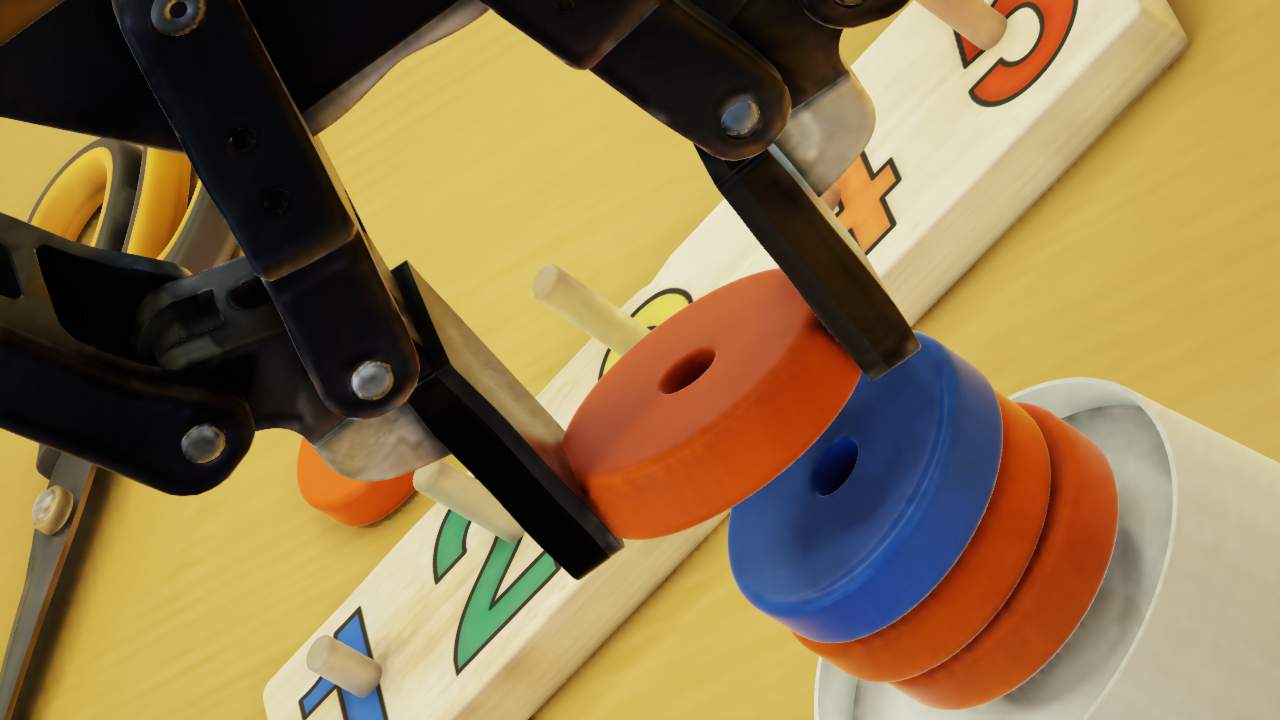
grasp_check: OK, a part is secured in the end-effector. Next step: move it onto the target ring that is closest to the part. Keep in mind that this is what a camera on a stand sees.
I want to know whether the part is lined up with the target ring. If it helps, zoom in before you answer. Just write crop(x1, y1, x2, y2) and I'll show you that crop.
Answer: crop(530, 70, 1180, 720)
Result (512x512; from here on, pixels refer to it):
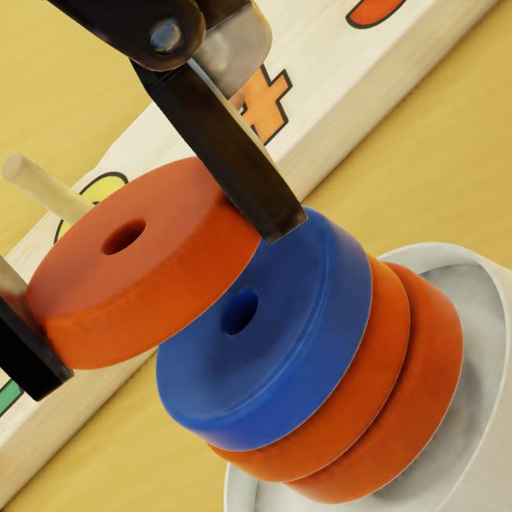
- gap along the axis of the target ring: 14 mm
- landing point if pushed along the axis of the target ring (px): (229, 330)
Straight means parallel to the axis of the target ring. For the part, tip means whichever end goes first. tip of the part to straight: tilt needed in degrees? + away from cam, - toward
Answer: +8°
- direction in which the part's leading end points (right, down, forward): [0.57, 0.74, 0.35]
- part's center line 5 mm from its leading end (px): (142, 261)
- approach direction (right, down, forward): [0.73, 0.47, 0.50]
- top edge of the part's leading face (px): (259, 204)
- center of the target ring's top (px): (238, 311)
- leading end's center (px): (162, 286)
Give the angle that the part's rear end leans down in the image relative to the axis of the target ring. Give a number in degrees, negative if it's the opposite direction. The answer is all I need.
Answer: -18
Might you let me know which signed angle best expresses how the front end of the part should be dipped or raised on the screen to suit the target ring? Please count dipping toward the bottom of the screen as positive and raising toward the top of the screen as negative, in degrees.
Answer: -18°
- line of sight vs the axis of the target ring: 58 deg
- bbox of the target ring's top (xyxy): [152, 201, 327, 425]
